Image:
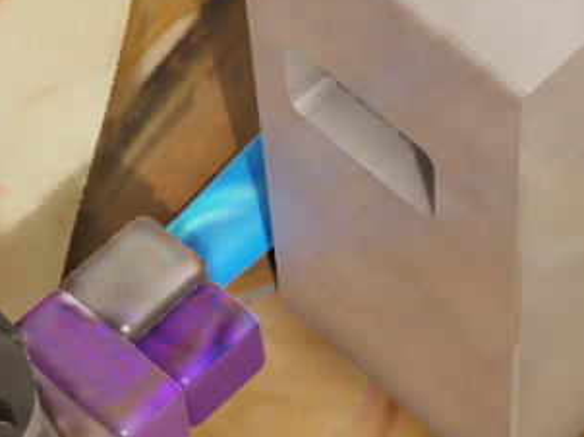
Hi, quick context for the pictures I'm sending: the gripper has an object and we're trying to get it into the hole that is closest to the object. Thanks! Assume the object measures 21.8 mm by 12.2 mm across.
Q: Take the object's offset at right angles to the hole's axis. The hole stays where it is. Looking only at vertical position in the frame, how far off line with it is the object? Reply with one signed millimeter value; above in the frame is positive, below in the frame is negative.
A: -1.7 mm
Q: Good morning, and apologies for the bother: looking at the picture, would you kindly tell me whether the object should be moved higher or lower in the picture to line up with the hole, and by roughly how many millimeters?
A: Higher, by 1.7 mm
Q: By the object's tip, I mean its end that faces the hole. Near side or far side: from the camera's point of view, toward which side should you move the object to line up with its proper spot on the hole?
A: Near side
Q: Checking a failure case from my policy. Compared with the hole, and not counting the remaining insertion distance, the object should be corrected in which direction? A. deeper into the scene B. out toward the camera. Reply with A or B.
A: B
